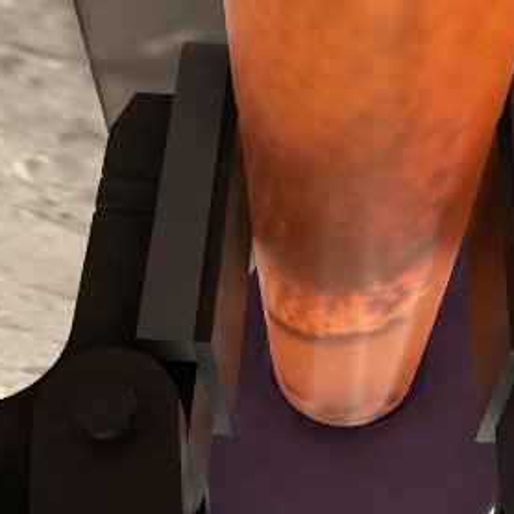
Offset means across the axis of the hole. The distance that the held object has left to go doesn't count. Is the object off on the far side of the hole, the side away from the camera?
No
